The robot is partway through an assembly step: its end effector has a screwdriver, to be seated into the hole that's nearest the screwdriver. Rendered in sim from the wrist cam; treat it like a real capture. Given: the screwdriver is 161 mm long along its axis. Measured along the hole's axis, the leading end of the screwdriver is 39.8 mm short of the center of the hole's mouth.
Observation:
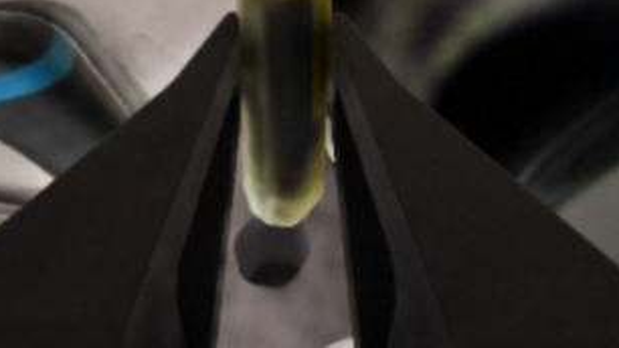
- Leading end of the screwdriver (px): (283, 204)
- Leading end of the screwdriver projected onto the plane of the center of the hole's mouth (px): (285, 283)
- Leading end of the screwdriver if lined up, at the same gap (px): (267, 166)
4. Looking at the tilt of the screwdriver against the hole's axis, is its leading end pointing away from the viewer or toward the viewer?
Toward
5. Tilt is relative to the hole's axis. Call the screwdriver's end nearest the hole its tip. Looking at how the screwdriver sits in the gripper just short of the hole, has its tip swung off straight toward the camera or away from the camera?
Its tip has swung 8° toward the camera.
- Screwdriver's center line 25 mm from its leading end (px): (283, 129)
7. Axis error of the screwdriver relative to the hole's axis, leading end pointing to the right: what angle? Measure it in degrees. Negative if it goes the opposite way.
-1
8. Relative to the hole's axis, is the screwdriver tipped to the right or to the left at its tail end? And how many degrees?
1° right
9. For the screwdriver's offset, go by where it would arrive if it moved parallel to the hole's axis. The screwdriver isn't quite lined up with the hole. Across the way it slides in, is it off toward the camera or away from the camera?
toward
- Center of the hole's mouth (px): (272, 245)
